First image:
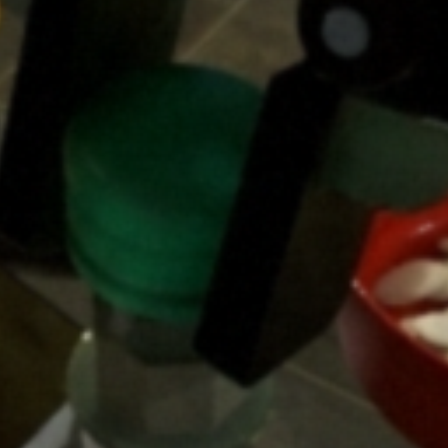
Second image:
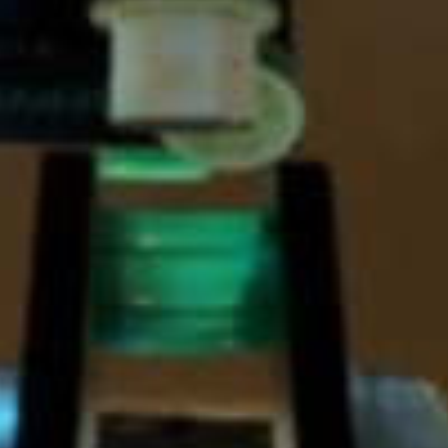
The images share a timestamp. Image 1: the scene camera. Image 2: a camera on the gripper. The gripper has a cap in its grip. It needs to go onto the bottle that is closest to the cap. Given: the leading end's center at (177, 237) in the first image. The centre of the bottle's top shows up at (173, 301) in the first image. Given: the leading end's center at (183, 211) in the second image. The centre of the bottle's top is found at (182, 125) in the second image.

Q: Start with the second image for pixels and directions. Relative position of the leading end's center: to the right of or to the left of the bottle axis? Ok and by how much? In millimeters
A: right, 0.4 mm
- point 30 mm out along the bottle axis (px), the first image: (179, 117)
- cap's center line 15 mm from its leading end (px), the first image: (181, 143)
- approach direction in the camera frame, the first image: [0.03, 0.77, 0.64]
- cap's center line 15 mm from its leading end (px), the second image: (182, 328)
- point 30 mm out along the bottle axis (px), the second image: (178, 355)
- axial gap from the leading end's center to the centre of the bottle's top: 11.6 mm
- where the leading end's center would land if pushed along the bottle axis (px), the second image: (185, 125)
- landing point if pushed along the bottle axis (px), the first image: (175, 303)
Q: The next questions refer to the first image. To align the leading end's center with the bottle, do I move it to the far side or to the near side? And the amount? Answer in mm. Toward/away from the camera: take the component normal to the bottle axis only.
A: far side, 0.2 mm
